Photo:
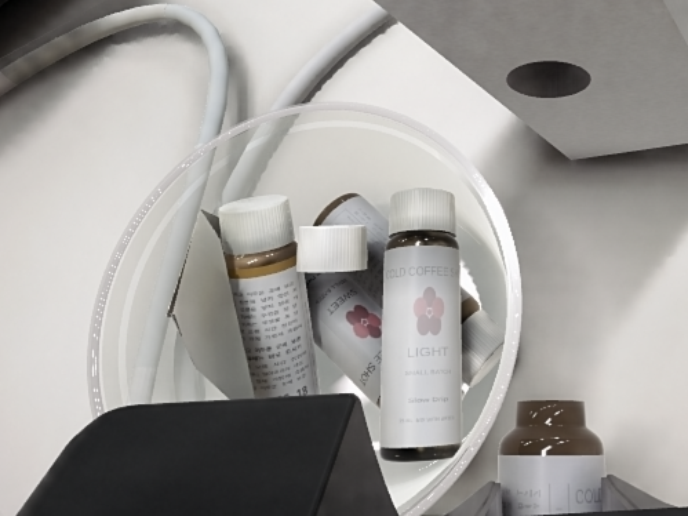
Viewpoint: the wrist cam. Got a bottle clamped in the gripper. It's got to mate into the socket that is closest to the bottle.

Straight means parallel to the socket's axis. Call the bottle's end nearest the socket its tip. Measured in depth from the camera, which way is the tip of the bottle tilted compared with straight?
Away from the camera
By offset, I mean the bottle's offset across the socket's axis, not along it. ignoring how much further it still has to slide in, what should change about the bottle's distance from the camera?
make it farther
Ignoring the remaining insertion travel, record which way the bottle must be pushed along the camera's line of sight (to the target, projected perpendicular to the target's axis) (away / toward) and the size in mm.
Away, 10 mm
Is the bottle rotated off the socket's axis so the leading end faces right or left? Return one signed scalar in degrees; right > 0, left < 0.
-1
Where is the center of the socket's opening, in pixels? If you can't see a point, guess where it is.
[548, 80]
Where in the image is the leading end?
[550, 402]
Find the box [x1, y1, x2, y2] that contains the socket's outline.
[506, 60, 590, 98]
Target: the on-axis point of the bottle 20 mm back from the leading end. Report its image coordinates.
[551, 500]
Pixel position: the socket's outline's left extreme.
[506, 80]
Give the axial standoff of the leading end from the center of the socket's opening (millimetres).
87 mm
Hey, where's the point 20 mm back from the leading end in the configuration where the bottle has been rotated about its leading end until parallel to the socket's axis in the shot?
[550, 500]
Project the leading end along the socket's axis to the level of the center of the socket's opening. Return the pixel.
[549, 64]
